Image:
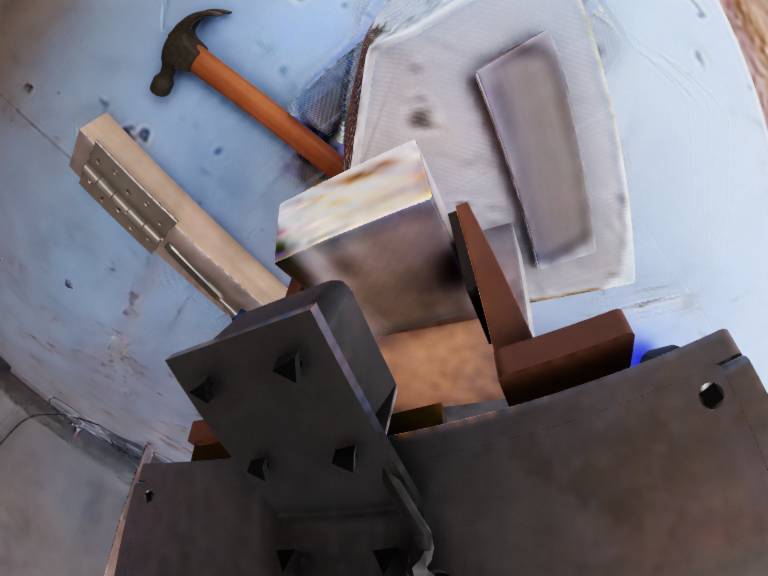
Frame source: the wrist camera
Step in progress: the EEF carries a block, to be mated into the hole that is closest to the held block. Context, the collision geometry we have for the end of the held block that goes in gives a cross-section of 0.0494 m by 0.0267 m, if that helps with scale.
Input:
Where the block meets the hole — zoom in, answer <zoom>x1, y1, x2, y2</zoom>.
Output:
<zoom>290, 90, 560, 360</zoom>
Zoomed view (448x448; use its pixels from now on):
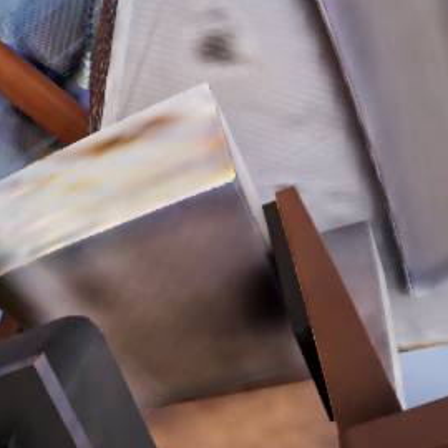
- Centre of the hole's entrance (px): [226, 352]
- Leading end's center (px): [213, 349]
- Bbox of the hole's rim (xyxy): [125, 289, 329, 416]
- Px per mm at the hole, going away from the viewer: 2.4
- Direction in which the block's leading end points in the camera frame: [0.40, 0.47, 0.79]
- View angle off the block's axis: 33 degrees
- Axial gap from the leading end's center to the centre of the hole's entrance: 5 mm
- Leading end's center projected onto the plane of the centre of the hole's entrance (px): [219, 361]
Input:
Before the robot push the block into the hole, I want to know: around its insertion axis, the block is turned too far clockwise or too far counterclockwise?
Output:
Too far counterclockwise
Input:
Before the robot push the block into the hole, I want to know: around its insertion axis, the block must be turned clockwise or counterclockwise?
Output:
Clockwise
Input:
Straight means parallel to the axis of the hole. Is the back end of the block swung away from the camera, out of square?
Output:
No
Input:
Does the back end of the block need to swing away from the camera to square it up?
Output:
Yes
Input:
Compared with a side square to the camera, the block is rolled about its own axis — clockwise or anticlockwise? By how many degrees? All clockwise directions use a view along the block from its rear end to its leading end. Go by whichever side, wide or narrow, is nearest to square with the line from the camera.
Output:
Clockwise, 22 degrees
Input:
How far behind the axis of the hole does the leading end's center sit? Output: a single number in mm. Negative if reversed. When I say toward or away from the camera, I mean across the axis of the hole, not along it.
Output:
-2
